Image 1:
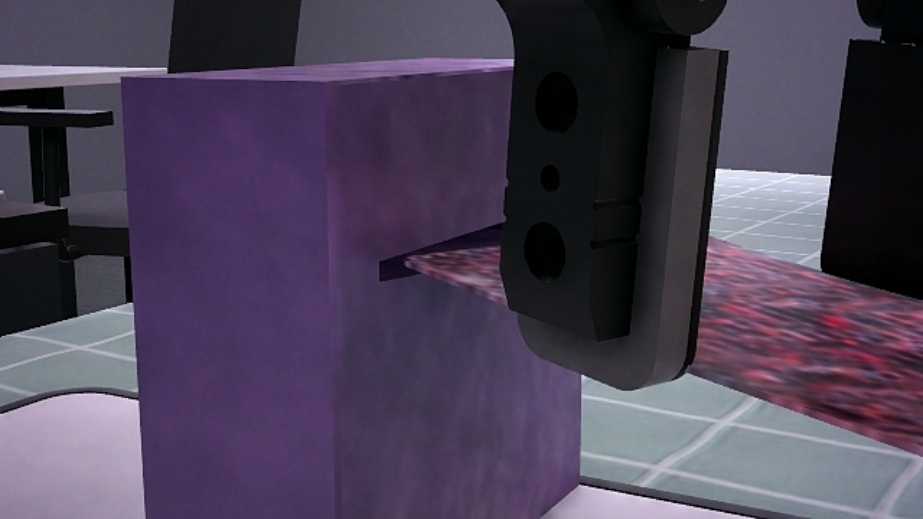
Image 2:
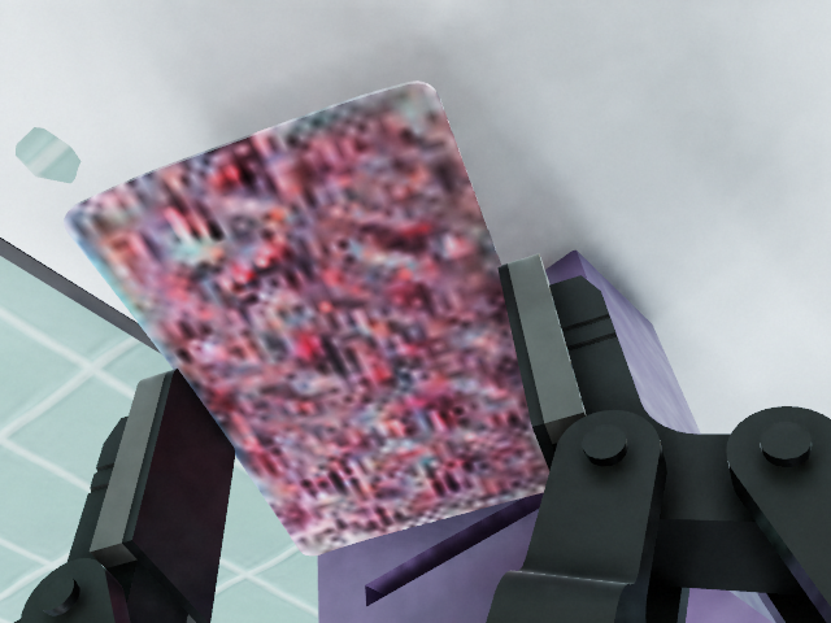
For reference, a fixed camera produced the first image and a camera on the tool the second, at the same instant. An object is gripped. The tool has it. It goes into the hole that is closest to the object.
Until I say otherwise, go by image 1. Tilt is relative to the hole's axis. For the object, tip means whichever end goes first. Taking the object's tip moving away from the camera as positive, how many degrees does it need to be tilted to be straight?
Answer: -21°
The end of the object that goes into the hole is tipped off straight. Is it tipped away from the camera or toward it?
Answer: away
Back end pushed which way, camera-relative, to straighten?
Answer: Away from the camera.
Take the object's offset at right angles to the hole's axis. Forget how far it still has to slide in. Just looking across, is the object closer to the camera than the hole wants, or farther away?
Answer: closer
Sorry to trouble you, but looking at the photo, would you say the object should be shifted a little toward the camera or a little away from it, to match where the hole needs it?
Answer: away
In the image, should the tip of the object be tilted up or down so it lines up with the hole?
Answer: down
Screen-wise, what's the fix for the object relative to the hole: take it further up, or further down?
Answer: Take it further down on the screen.
